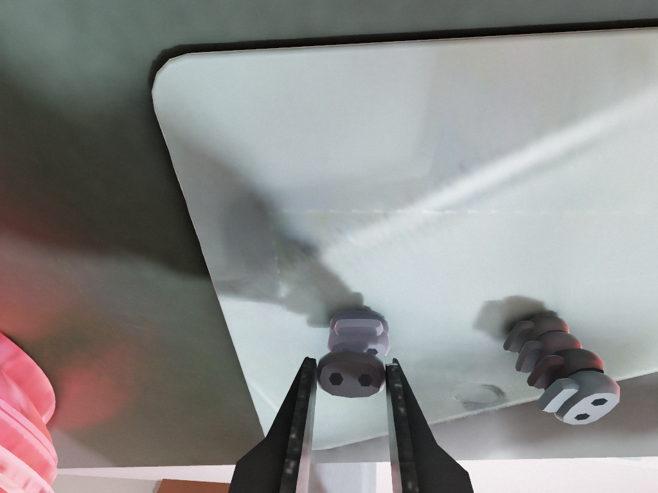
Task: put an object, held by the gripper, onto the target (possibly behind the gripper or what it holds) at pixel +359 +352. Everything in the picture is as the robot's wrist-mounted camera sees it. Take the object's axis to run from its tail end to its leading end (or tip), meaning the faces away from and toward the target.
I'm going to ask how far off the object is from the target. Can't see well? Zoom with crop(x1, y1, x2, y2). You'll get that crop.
crop(260, 300, 410, 450)
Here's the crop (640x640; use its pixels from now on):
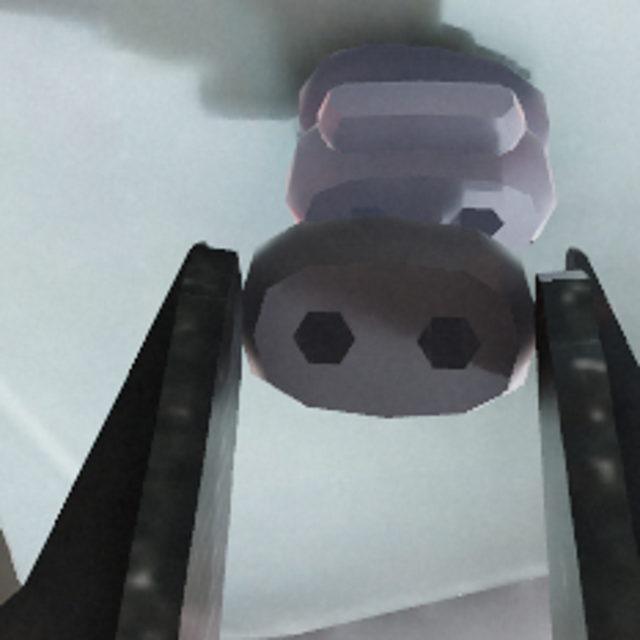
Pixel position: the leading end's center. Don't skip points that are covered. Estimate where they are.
(386, 290)
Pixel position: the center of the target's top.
(422, 223)
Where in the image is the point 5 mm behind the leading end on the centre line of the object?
(386, 324)
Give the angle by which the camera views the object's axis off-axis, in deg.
28 degrees
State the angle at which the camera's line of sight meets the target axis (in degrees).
54 degrees
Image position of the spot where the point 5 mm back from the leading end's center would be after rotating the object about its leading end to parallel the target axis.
(388, 350)
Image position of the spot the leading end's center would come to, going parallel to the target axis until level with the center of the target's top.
(385, 220)
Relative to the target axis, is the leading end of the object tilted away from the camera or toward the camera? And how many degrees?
Away, 28 degrees
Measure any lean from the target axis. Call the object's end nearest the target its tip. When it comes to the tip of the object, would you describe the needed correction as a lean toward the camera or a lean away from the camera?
Toward
